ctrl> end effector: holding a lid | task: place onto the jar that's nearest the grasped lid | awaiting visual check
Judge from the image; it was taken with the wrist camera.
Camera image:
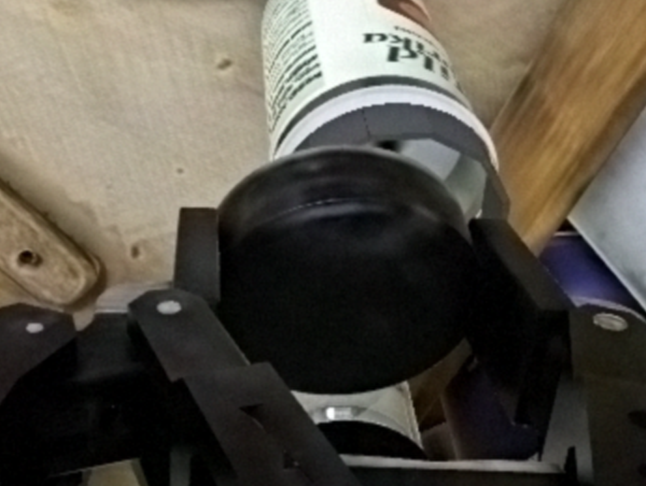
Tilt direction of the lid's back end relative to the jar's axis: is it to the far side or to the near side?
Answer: far side
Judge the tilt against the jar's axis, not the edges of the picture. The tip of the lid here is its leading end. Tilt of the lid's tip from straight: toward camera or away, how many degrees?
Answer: Toward, 4°
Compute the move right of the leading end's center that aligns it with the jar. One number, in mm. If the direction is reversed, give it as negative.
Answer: 12.1
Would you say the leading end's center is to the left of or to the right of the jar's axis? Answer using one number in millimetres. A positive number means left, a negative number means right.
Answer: 12.1
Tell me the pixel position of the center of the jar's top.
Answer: [393, 230]
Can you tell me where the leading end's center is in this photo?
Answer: [334, 250]
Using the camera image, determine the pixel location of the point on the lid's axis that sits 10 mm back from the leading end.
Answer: [340, 285]
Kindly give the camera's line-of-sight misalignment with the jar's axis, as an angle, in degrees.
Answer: 38
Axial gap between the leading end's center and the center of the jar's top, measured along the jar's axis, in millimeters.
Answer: 2.5 mm
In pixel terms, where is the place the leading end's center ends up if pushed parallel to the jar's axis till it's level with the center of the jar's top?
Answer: [333, 243]
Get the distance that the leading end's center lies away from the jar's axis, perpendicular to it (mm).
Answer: 12.1
